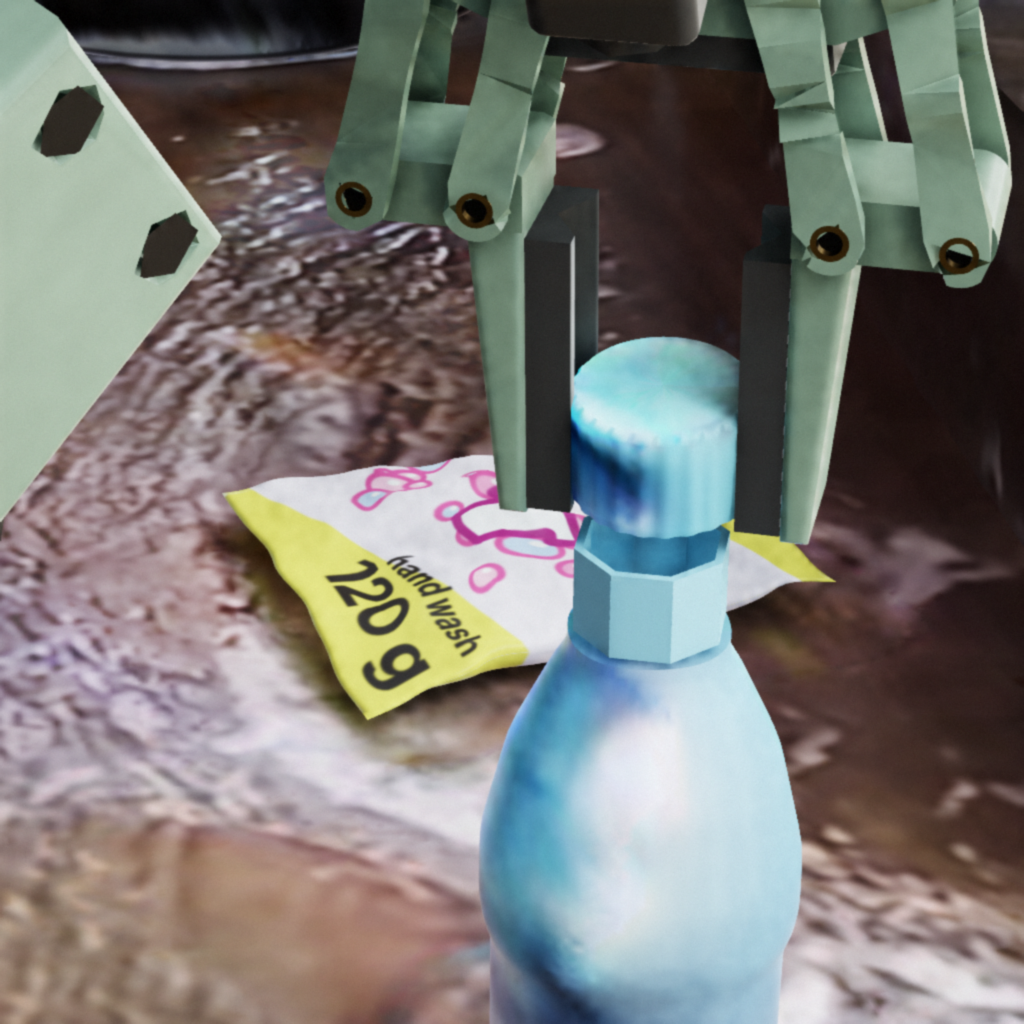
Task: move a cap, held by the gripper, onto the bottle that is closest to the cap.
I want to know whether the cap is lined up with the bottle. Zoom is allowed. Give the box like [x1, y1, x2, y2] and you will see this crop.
[450, 300, 810, 660]
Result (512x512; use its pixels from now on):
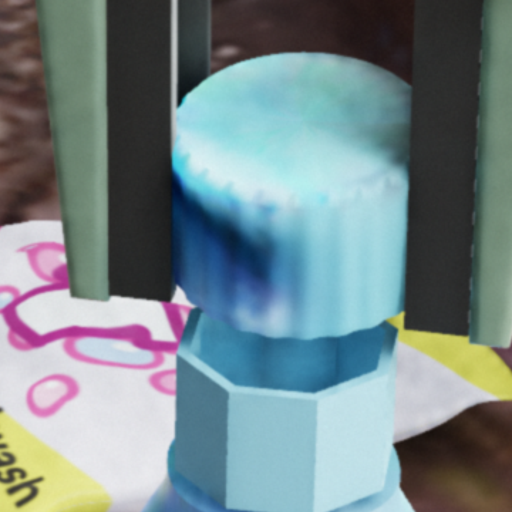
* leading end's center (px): (302, 258)
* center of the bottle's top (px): (287, 340)
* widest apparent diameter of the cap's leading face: 270 px
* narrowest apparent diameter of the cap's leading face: 160 px
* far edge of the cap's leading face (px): (304, 180)
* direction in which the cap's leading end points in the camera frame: [0.04, 0.80, 0.60]
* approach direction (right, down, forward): [0.00, 0.86, 0.51]
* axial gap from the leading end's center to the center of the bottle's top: 6 mm
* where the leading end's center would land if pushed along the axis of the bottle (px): (300, 306)
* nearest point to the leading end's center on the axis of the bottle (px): (289, 293)
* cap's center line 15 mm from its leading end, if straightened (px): (306, 146)

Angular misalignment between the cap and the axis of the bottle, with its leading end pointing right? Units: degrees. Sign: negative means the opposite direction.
+2

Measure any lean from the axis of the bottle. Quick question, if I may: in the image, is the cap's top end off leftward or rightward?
It is off 2° leftward.

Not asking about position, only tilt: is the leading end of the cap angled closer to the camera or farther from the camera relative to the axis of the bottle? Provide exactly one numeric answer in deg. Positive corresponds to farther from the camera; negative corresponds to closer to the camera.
+7

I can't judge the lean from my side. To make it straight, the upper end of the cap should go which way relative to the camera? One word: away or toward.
away

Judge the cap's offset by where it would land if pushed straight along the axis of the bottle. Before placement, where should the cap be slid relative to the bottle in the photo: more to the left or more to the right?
It should be slid more to the left.

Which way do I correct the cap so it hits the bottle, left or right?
left

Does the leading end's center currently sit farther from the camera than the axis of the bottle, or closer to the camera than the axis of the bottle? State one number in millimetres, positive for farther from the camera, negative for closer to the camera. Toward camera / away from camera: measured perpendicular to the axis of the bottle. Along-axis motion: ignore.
+8
